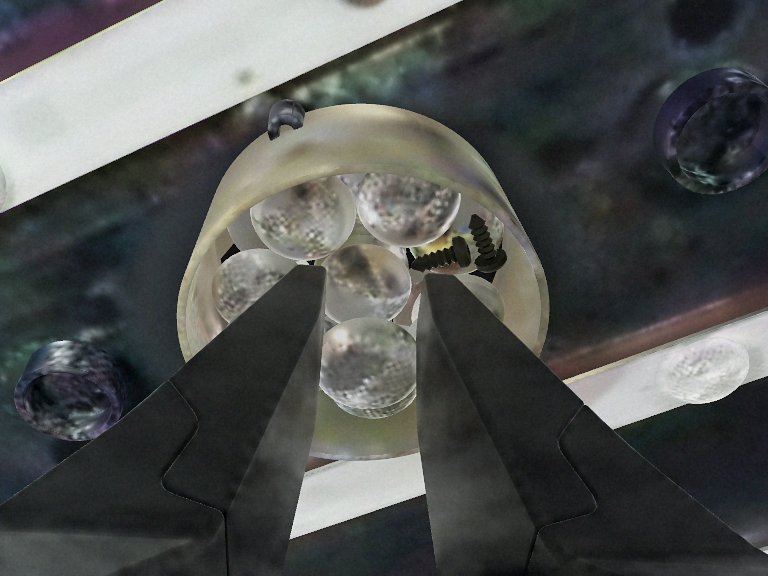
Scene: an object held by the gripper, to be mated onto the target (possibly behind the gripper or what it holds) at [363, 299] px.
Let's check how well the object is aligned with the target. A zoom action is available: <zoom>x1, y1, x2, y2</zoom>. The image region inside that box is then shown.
<zoom>260, 220, 450, 410</zoom>
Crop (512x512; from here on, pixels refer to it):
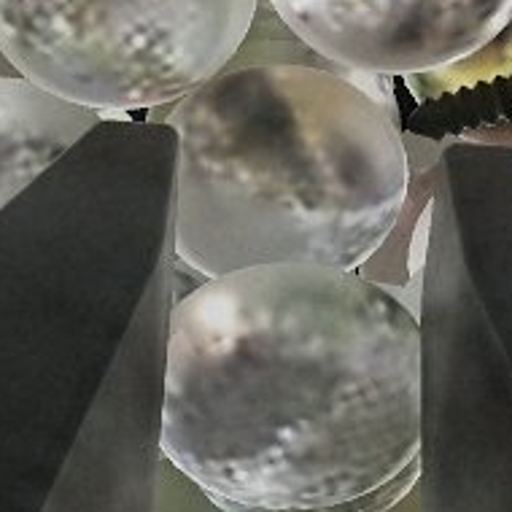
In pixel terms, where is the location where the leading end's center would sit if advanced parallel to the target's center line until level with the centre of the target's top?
(280, 221)
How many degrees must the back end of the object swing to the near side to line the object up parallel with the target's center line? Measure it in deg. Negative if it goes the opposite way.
-1
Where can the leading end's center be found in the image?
(290, 377)
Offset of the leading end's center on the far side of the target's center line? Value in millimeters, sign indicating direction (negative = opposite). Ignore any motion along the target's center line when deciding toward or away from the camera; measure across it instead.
0
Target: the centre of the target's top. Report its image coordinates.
(278, 214)
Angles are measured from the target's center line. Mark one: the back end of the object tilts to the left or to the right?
left
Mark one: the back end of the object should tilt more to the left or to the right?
right
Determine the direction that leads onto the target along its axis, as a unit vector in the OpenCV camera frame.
[-0.06, -0.57, 0.82]
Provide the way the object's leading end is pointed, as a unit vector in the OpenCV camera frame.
[-0.01, -0.56, 0.83]
